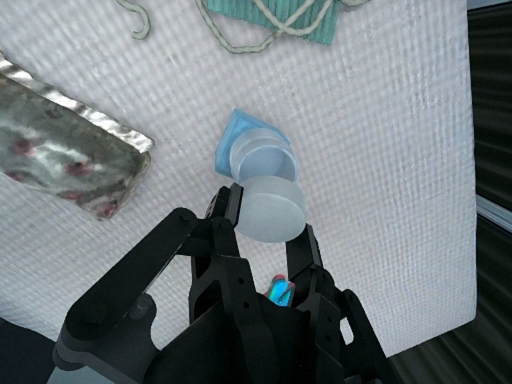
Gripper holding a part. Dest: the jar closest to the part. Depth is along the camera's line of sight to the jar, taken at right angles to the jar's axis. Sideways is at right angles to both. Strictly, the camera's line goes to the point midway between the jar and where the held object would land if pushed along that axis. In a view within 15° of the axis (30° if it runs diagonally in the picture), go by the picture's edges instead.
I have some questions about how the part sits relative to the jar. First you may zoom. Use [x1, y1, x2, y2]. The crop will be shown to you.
[200, 130, 340, 270]
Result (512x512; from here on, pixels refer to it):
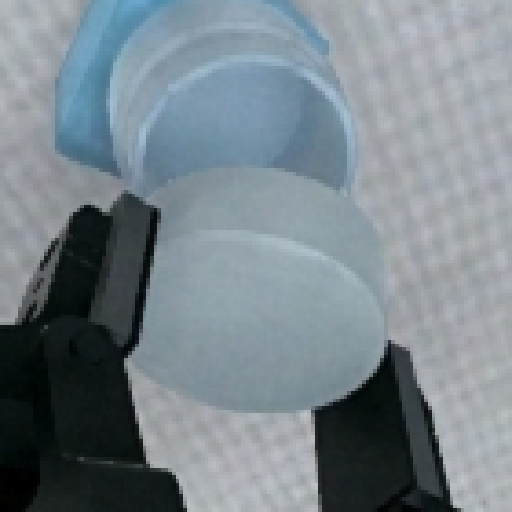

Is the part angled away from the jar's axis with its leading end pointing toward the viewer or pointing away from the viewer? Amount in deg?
Toward, 10.1 degrees

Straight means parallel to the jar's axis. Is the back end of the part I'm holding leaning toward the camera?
No.

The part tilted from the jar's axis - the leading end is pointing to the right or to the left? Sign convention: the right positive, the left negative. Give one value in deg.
21.4

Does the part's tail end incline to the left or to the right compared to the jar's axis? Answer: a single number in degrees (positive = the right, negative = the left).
-21.4

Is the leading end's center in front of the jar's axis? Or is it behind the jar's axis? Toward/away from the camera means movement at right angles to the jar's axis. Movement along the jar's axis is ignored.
Behind

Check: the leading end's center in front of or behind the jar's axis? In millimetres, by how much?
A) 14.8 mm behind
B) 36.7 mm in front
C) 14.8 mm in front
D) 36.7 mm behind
A

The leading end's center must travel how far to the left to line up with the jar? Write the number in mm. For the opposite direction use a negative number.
-5.8

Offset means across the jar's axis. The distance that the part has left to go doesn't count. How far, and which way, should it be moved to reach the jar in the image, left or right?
5.8 mm right

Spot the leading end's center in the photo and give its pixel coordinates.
(254, 262)

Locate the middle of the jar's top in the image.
(247, 166)

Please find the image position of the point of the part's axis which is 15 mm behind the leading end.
(246, 322)

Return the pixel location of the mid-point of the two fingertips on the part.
(241, 318)

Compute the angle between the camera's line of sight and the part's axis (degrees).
46.9 degrees

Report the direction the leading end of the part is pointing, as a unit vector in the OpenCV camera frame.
[0.15, -0.69, 0.71]

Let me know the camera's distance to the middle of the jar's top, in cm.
17.1 cm

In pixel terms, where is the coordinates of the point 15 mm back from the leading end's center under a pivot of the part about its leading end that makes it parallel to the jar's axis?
(270, 304)

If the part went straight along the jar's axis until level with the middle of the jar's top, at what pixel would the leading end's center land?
(245, 238)

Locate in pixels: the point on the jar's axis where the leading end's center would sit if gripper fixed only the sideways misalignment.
(256, 188)
